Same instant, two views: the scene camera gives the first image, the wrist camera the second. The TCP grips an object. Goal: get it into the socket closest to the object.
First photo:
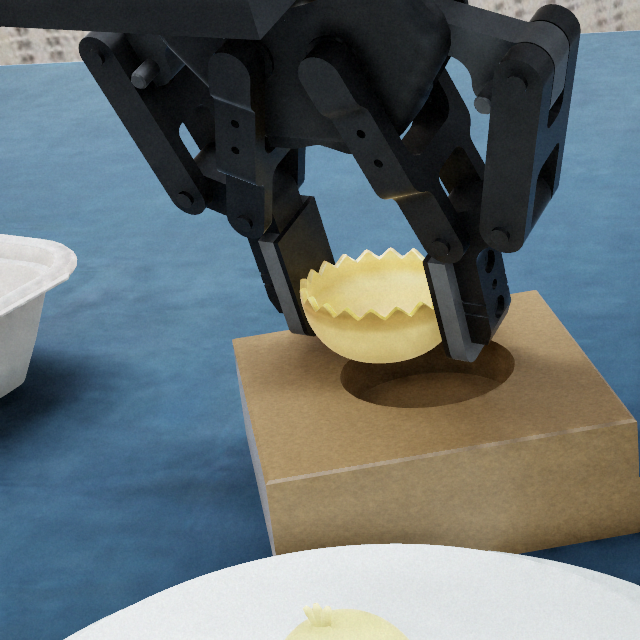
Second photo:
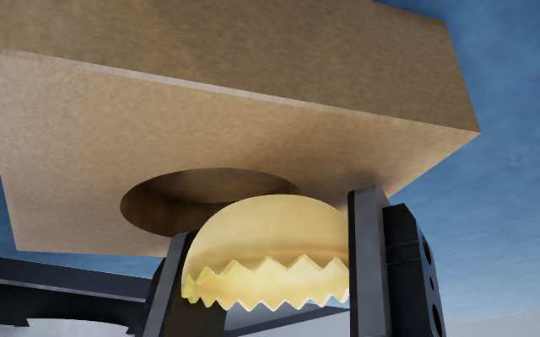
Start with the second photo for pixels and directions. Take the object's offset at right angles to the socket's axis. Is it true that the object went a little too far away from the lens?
No
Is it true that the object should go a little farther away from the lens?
Yes
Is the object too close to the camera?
Yes.
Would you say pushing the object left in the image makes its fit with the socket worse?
No
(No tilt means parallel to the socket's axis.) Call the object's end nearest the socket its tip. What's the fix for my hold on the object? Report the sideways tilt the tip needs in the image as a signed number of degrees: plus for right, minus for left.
-2°
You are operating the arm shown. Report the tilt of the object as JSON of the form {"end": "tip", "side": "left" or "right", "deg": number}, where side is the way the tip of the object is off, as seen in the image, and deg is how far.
{"end": "tip", "side": "right", "deg": 2}
